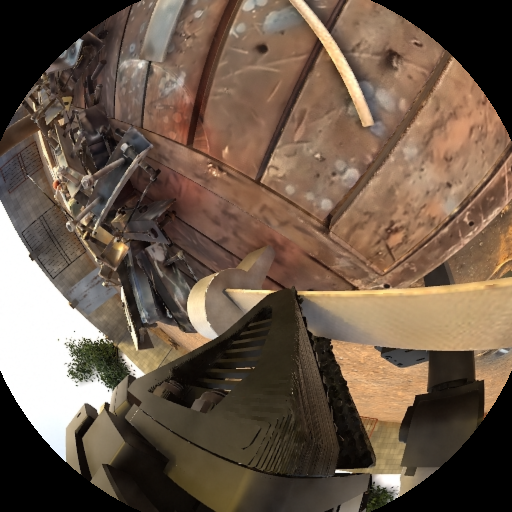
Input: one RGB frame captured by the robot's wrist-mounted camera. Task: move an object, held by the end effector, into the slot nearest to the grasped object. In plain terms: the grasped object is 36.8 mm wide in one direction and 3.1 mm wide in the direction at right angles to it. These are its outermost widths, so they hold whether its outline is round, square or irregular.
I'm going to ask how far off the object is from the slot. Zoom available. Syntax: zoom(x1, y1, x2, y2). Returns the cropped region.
zoom(170, 220, 390, 440)
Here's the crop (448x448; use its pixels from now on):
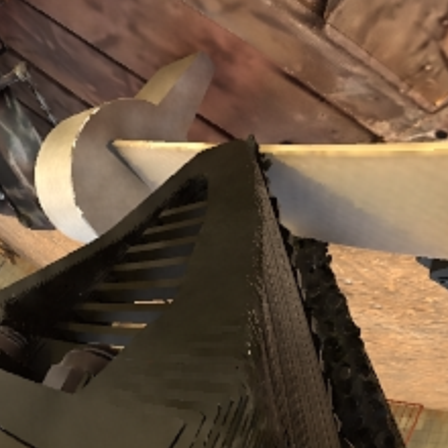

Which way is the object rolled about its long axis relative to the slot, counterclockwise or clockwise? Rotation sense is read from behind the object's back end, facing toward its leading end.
Clockwise

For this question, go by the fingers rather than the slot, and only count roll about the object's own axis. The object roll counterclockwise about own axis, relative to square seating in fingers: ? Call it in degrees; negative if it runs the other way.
1

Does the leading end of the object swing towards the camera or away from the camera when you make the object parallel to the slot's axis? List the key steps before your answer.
If it were straight, the object would be seen about 36° from end-on
It's seen about 30° from end-on
Its back end leans 36 - 30 = 6° towards the camera, so its leading end points away from the camera
So: Towards

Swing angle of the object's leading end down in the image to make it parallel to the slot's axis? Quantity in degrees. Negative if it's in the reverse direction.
9

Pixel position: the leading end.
(141,174)

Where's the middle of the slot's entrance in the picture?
(140,173)

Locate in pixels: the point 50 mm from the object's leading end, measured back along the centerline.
(225,188)

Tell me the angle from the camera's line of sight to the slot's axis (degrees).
36°

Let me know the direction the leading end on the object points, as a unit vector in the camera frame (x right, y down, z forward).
[-0.57, 0.12, 0.81]

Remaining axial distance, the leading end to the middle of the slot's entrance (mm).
1.2 mm

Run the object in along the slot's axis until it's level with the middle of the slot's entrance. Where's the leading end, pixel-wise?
(139,174)
